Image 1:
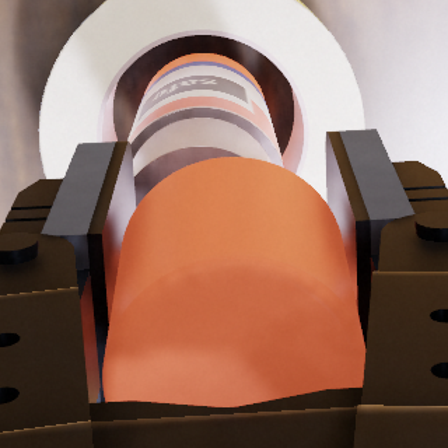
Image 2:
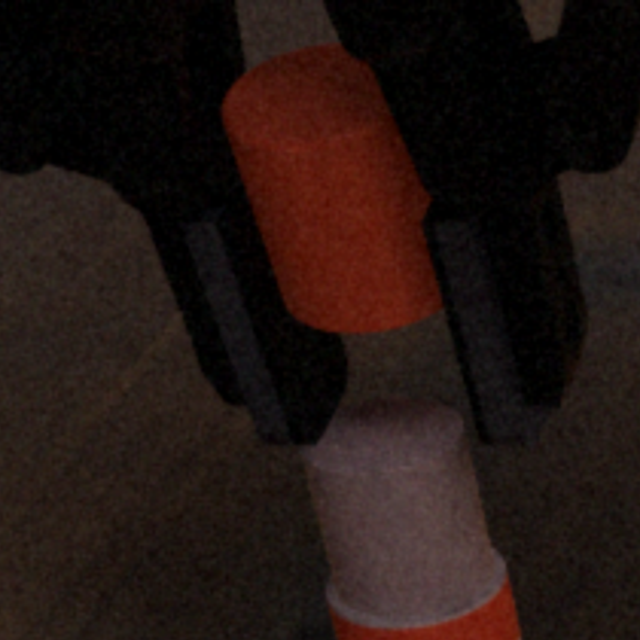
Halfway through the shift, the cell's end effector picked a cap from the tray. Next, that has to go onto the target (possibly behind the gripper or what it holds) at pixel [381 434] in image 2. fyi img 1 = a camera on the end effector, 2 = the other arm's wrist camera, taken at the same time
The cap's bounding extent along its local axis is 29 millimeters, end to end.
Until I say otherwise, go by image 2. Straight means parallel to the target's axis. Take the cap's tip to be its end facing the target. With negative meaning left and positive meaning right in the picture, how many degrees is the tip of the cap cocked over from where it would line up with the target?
4°

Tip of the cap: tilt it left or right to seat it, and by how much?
Left by 4°

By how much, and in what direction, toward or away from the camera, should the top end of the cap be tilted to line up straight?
8° away from the camera

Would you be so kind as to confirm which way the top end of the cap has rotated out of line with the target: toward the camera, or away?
Toward

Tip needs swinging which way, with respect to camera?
Toward the camera.

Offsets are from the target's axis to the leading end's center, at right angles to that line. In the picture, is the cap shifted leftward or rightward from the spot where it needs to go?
It's shifted rightward.

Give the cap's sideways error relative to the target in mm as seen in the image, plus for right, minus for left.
+5 mm
